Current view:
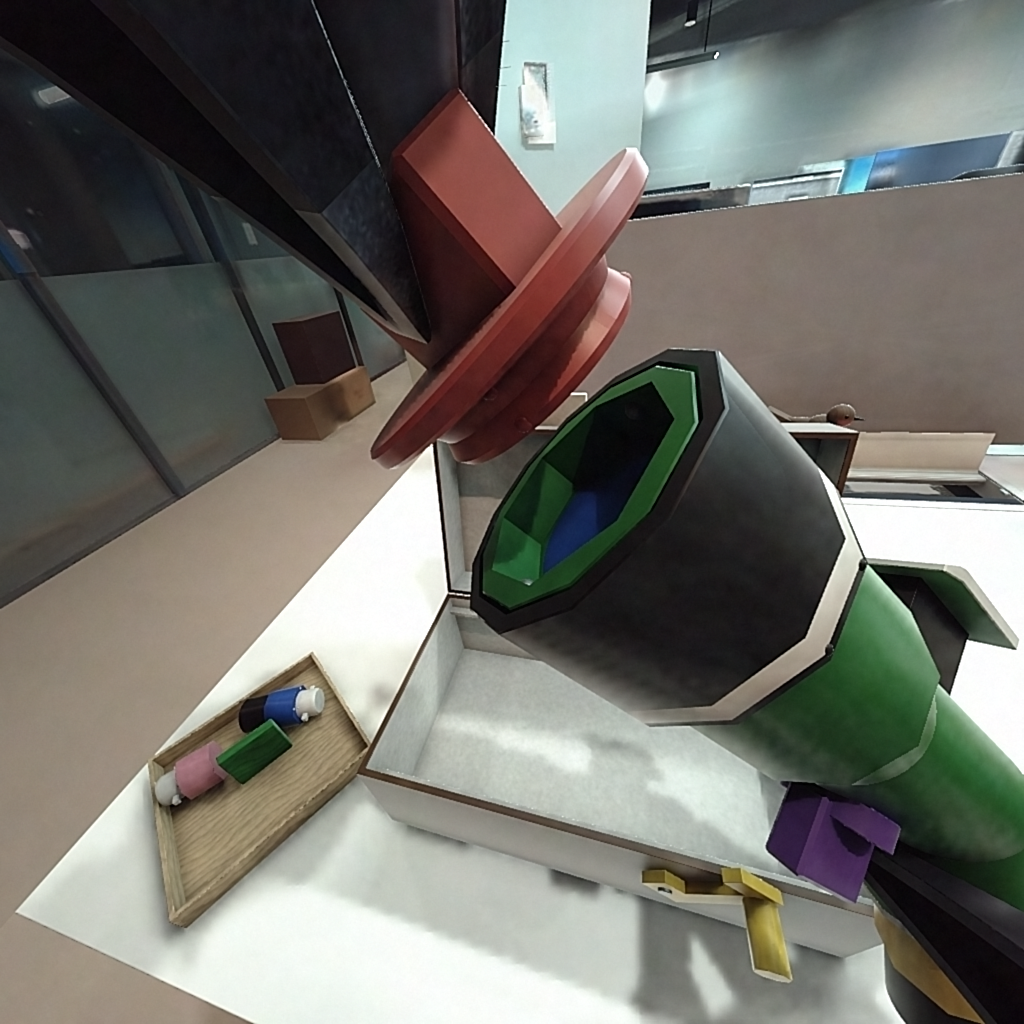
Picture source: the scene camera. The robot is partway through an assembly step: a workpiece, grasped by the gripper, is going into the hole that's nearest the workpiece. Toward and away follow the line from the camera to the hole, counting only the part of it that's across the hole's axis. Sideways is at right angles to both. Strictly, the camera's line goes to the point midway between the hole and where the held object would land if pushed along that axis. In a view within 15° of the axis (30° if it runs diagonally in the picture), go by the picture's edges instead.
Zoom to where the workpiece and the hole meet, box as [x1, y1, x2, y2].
[350, 80, 950, 680]
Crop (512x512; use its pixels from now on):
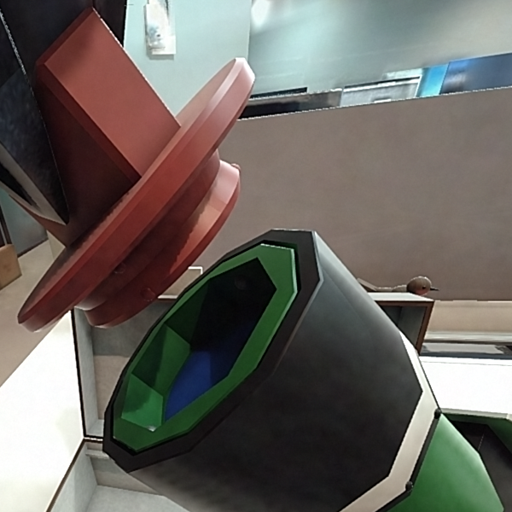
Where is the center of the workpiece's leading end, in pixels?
(159, 254)
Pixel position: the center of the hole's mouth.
(185, 341)
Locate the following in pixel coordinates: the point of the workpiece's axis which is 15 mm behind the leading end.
(105, 198)
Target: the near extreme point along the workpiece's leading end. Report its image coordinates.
(190, 270)
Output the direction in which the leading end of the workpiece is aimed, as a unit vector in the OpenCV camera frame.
[0.71, 0.57, 0.41]
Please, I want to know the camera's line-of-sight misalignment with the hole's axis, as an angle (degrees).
68.5
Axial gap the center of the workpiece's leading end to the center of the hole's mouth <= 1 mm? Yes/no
No
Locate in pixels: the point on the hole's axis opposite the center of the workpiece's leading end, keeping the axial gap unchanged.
(130, 294)
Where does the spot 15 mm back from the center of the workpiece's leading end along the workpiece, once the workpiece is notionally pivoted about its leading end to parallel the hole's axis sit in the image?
(102, 202)
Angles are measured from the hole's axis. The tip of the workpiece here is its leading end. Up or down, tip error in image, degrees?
Down 3.4°
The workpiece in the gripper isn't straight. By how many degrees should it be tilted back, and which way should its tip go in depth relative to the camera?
5.9°, tip toward the camera
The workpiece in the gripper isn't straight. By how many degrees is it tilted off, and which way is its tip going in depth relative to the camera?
5.9°, tip away from the camera
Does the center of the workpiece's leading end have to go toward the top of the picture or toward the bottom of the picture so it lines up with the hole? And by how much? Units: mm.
10.0 mm down
